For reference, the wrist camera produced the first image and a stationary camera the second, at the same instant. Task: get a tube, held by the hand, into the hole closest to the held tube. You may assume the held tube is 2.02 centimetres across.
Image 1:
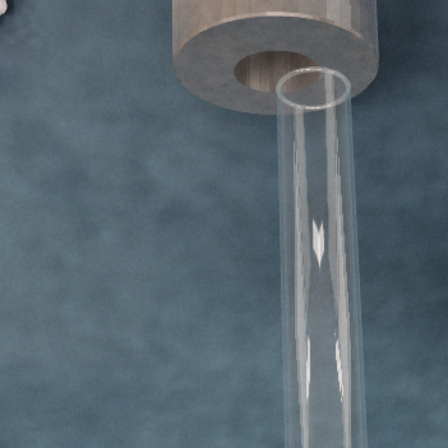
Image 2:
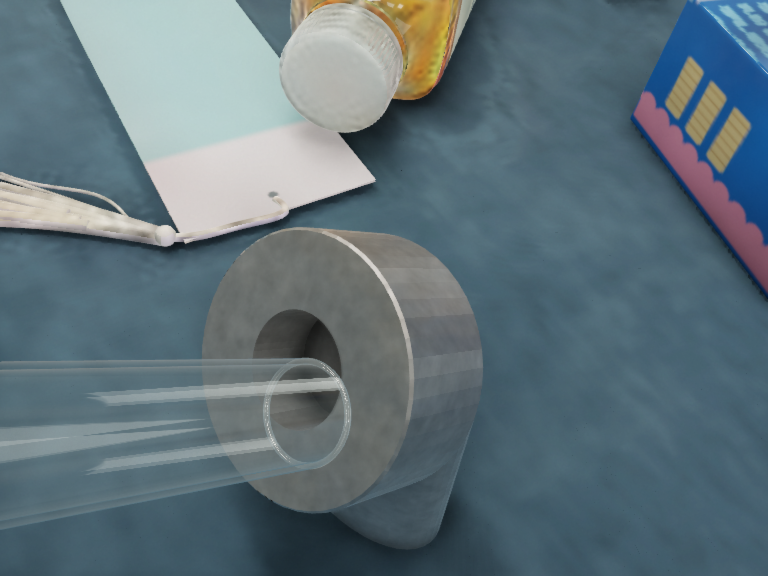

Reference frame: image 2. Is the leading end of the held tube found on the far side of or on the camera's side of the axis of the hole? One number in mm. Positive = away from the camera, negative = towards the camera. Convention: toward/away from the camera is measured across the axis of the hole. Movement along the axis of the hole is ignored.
-5.1

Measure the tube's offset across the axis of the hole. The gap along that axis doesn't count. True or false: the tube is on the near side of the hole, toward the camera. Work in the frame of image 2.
True

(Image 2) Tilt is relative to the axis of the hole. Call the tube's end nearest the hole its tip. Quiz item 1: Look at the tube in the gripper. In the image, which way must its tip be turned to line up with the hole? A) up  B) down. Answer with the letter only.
A

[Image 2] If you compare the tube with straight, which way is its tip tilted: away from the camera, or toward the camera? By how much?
Away from the camera, 4.4 degrees

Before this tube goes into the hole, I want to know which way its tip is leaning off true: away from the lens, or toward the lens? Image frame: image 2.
Away from the lens

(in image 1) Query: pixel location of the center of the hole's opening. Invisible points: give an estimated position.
(277, 73)

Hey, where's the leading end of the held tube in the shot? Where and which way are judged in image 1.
(313, 87)

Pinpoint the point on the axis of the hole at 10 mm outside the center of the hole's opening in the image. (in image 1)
(278, 108)

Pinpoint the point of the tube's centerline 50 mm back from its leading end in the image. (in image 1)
(319, 265)

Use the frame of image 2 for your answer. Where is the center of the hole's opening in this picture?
(294, 369)

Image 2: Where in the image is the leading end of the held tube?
(307, 412)

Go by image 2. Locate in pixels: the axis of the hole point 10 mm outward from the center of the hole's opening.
(257, 374)

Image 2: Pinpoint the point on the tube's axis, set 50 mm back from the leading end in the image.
(70, 437)

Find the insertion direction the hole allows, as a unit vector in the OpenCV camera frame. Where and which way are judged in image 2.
[0.60, -0.01, 0.80]

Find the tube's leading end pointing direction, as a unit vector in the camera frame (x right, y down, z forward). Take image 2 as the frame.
[0.55, 0.07, 0.84]

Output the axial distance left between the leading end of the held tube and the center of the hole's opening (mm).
3.6 mm

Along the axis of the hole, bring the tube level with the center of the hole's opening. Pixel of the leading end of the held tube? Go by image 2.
(320, 410)

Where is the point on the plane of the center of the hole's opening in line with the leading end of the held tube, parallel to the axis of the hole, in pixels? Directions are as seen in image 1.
(312, 74)

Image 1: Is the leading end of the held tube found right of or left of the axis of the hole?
Right

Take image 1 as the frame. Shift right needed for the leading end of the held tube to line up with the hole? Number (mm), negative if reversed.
-9.7
